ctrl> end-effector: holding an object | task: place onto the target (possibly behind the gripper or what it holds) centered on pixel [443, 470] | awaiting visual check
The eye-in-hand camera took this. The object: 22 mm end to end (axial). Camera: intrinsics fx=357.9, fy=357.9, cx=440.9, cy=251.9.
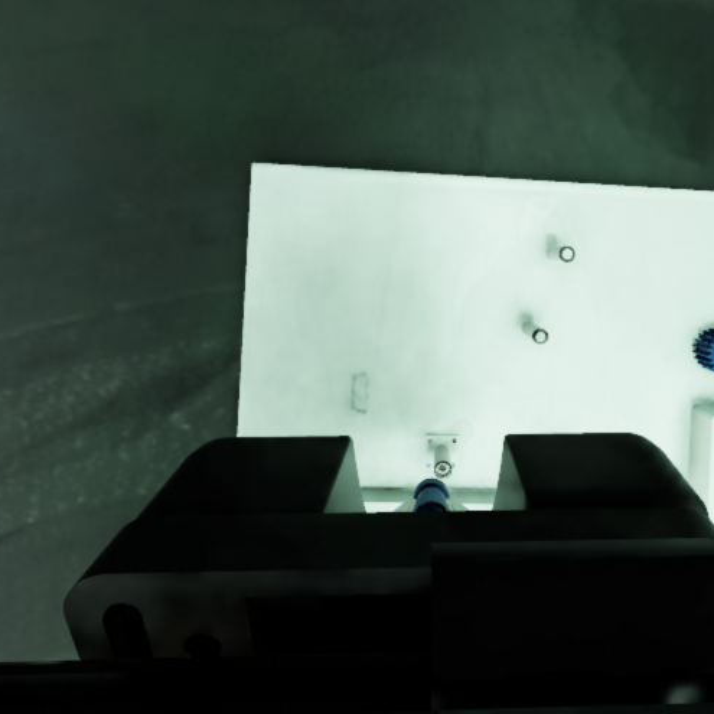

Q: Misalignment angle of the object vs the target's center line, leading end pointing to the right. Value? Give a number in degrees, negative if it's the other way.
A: 1
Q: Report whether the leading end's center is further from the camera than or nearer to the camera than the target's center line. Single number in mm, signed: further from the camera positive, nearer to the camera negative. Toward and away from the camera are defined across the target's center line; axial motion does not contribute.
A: -3.3
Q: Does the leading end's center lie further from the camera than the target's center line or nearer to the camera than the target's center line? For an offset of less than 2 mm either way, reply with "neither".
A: nearer
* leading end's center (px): (431, 496)
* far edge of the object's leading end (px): (432, 514)
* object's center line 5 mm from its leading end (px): (431, 503)
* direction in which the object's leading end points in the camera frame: [-0.02, 0.08, 1.00]
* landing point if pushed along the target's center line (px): (430, 464)
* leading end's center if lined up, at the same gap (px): (446, 502)
